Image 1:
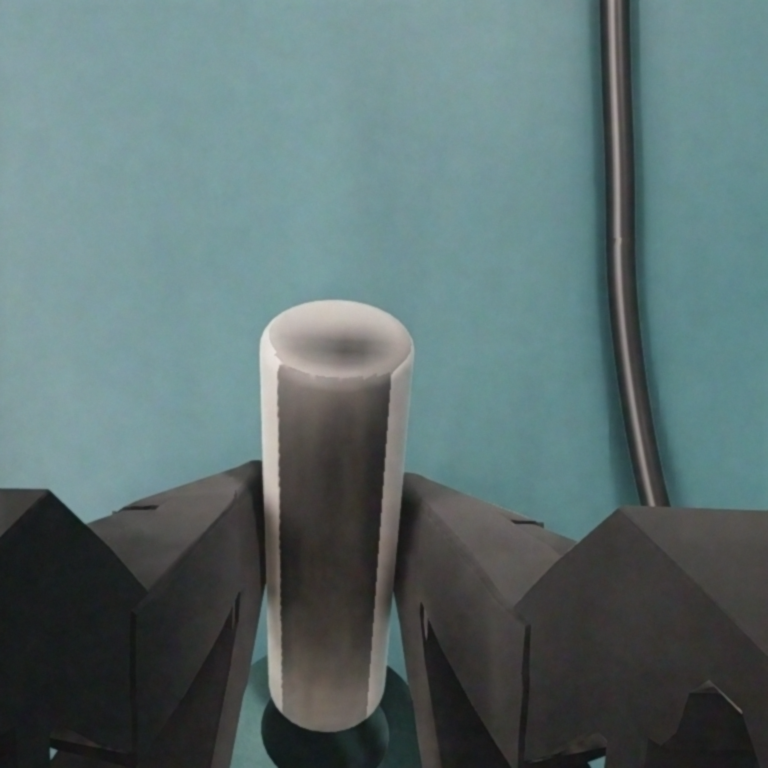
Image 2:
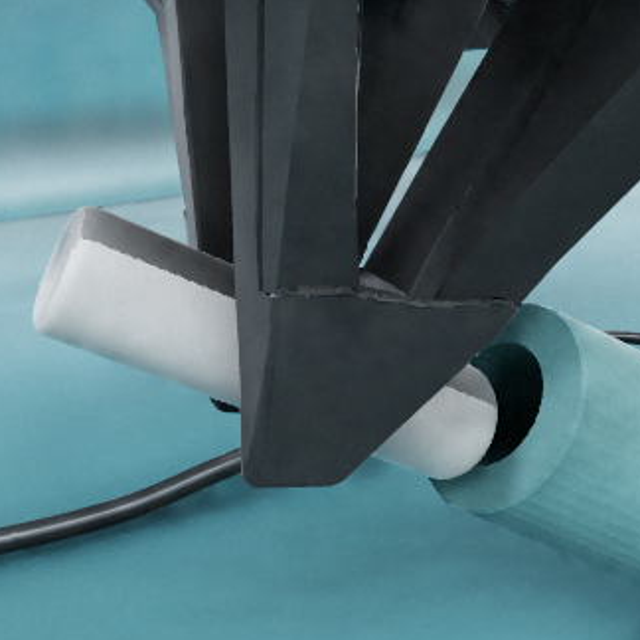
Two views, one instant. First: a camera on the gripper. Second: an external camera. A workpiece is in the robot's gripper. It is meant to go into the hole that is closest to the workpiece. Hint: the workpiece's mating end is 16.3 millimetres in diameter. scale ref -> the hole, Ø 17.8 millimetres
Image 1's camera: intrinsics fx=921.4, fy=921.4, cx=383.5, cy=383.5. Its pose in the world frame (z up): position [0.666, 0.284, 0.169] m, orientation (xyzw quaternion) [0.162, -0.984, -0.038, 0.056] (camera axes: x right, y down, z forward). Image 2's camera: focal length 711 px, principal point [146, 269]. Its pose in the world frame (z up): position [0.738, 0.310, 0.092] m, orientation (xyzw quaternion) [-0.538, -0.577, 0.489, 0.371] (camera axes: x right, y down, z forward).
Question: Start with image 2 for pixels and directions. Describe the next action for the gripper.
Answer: Swing the workpiece's tail end 6 degrees away from the camera, pivoting on its leading end. Shift the workpiece 4.5 mm up in the image and 0.6 mm towards the camera. Then slide it straight in.
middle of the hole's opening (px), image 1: [325, 728]
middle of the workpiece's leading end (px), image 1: [326, 687]
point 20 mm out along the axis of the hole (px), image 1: [345, 635]
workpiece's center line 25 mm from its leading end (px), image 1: [332, 562]
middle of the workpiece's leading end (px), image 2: [457, 423]
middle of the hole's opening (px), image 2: [491, 402]
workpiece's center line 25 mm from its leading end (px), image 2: [301, 361]
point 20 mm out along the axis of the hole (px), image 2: [364, 345]
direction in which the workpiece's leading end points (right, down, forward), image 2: [0.90, 0.37, 0.24]
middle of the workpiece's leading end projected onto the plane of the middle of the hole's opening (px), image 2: [475, 431]
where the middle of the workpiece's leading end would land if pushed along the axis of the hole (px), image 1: [324, 700]
